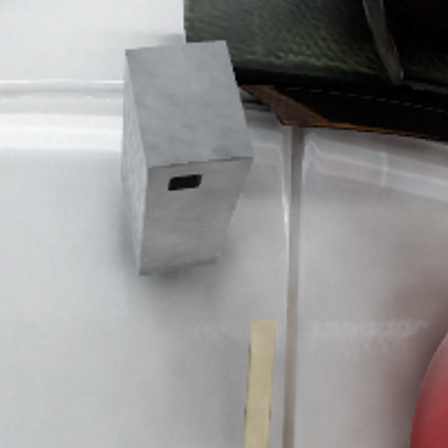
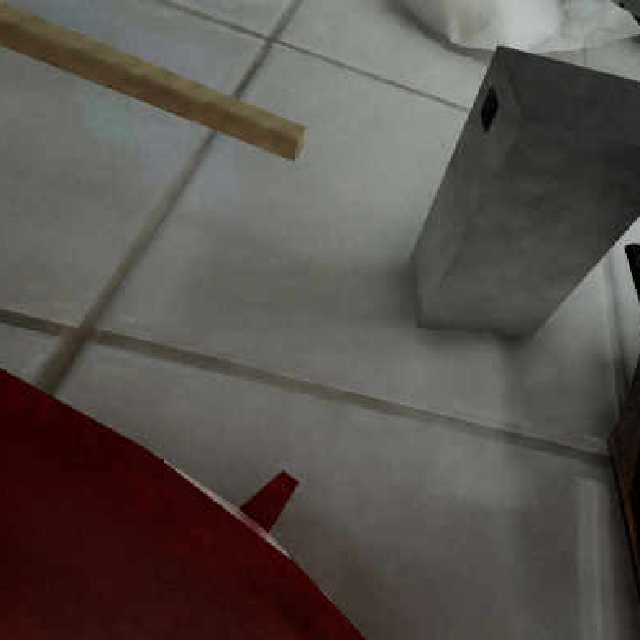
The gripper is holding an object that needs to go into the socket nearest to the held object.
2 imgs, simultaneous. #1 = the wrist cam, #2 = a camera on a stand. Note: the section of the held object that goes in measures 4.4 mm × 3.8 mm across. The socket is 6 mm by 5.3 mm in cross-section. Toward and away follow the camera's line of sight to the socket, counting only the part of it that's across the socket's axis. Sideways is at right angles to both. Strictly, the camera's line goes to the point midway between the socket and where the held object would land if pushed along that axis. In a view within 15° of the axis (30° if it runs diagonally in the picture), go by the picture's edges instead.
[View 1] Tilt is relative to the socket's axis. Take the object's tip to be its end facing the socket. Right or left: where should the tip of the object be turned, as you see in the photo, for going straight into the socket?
left

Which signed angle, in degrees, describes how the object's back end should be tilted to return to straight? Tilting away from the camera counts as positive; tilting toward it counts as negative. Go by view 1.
+7°

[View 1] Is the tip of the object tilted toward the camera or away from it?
away

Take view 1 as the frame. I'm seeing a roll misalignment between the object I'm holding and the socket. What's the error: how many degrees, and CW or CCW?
11° CCW

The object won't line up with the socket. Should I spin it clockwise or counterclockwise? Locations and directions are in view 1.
Spin it 11° clockwise.

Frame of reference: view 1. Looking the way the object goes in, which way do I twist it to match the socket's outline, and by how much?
Clockwise, 11°

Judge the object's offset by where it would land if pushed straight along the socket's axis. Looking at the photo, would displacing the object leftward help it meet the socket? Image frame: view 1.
Yes

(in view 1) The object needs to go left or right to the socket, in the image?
Left

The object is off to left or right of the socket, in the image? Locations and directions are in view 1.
Right

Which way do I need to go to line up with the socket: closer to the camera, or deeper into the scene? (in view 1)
Closer to the camera.
